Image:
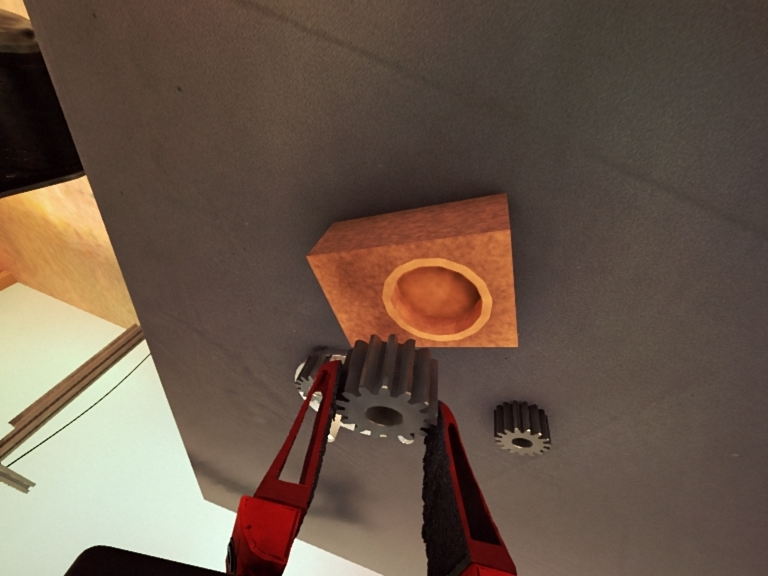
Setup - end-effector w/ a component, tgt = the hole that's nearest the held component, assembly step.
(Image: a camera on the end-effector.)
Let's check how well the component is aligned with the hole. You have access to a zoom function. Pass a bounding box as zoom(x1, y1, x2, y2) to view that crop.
zoom(270, 200, 520, 450)
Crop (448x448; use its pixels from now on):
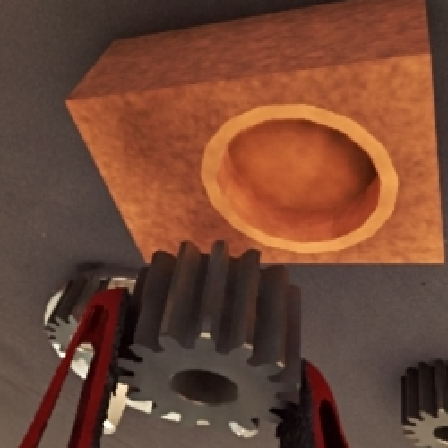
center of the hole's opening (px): (295, 185)
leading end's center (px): (218, 294)
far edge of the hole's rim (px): (279, 239)
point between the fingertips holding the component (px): (212, 326)
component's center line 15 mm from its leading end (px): (210, 346)
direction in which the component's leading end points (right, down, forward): [0.15, -0.64, 0.76]
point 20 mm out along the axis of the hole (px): (285, 235)
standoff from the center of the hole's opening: 37.2 mm
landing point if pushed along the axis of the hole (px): (247, 197)
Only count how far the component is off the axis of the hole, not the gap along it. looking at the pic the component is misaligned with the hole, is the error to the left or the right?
to the left
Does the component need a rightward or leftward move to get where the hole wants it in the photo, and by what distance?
Rightward, 12.9 mm
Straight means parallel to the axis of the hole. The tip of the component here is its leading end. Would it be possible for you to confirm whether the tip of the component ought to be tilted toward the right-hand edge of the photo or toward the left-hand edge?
It ought to be tilted toward the right-hand edge.
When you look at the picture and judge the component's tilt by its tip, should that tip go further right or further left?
The tip should go further right.
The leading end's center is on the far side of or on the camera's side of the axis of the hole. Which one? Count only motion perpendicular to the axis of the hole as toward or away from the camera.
far side
